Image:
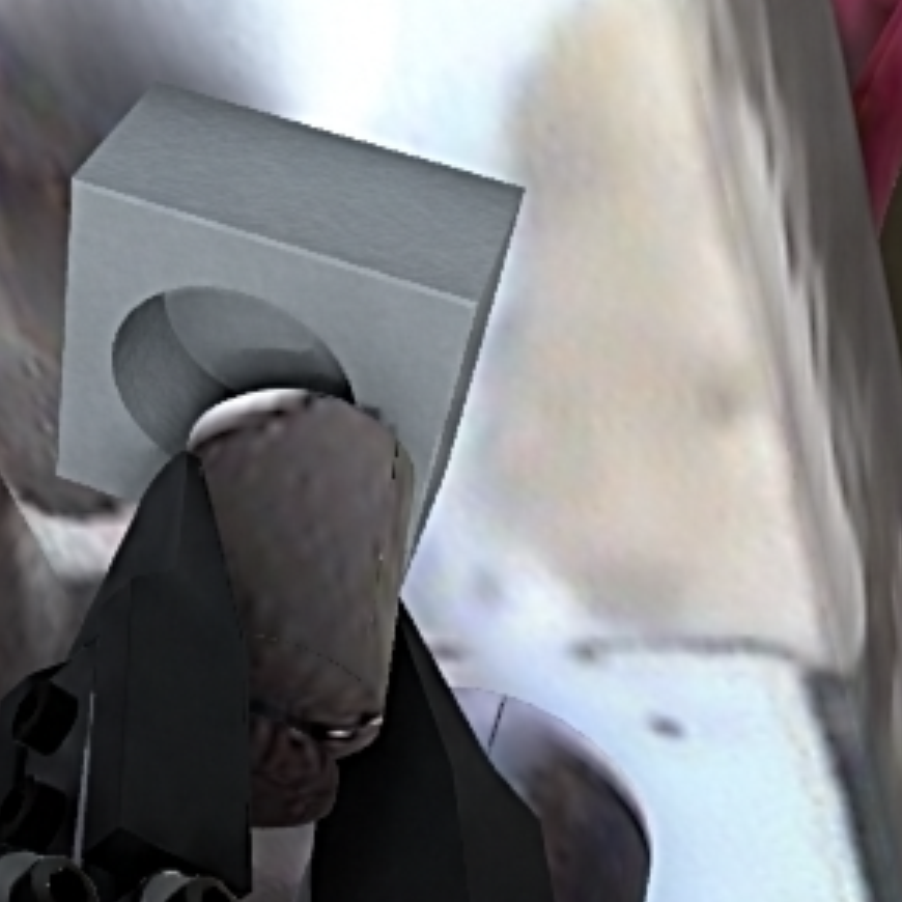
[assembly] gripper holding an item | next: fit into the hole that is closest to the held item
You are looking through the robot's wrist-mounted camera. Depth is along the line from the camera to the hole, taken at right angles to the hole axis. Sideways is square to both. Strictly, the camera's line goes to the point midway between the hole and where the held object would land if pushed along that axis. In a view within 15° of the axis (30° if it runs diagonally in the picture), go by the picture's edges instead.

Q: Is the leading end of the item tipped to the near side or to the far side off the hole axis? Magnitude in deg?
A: 7° to the near side
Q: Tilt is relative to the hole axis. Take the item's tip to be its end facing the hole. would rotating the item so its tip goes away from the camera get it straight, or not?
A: yes
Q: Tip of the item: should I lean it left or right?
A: Right.
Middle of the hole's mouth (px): (231, 392)
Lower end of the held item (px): (304, 449)
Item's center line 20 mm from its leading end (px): (273, 592)
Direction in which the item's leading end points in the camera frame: [0.19, -0.72, 0.66]
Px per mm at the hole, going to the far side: 6.1
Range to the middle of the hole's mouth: 18.4 cm
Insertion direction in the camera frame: [0.34, -0.57, 0.75]
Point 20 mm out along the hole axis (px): (168, 499)
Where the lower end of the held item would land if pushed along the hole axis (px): (316, 424)
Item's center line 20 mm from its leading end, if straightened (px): (246, 564)
